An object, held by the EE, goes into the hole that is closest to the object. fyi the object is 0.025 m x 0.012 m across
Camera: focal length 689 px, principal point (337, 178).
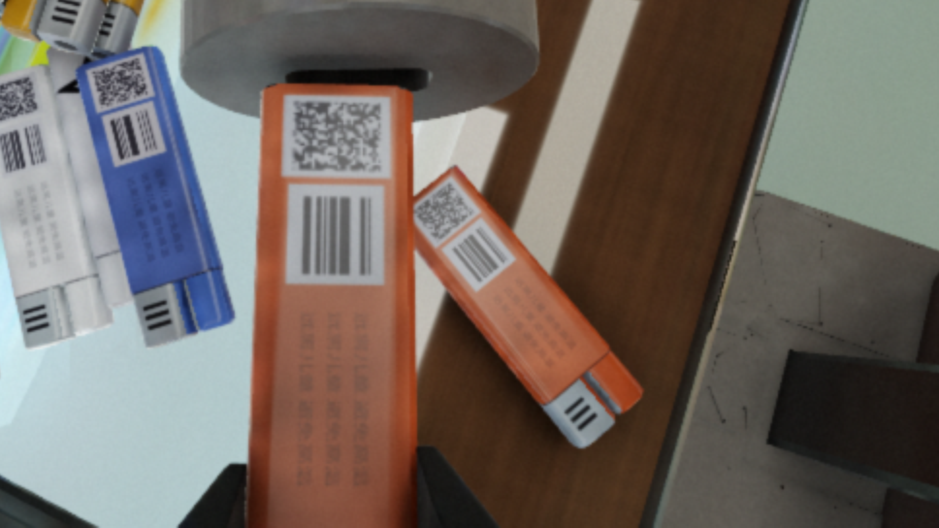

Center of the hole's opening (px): (358, 81)
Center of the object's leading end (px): (336, 96)
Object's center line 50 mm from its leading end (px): (332, 406)
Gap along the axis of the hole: 5.4 mm
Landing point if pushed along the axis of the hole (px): (336, 65)

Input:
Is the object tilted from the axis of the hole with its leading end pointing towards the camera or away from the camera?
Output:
Away

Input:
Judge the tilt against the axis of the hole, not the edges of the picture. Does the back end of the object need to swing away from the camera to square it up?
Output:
Yes

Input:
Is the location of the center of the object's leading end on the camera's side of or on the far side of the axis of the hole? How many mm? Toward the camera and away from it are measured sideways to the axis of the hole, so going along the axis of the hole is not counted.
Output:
Camera's side, 8.6 mm

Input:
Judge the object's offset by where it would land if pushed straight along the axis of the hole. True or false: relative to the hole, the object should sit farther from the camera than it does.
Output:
True

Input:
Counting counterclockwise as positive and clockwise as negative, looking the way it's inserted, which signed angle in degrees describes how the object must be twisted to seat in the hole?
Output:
3°

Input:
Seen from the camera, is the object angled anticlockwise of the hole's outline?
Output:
No

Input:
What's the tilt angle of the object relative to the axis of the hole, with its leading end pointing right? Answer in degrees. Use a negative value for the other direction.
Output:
1

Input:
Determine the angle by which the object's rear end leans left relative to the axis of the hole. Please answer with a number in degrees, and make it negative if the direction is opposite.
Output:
1
